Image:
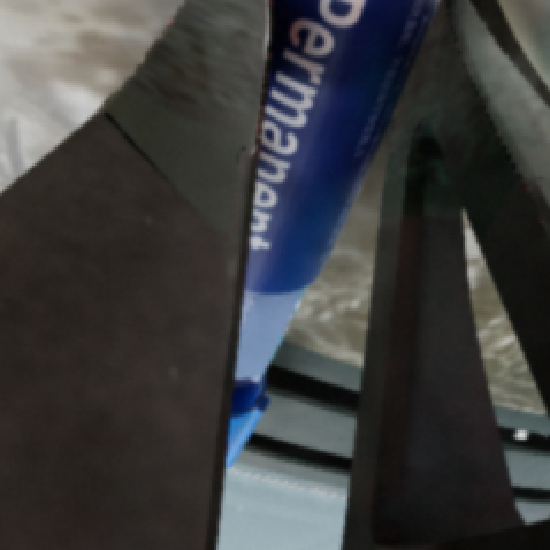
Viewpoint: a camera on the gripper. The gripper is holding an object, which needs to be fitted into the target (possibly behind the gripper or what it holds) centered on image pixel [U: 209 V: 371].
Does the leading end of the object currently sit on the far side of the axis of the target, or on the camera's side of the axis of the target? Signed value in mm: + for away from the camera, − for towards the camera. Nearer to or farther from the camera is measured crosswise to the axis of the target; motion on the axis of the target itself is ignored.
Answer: -2.4
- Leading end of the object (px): (219, 344)
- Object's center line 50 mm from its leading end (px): (303, 123)
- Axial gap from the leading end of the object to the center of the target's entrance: 12.1 mm
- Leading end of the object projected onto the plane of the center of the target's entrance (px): (203, 380)
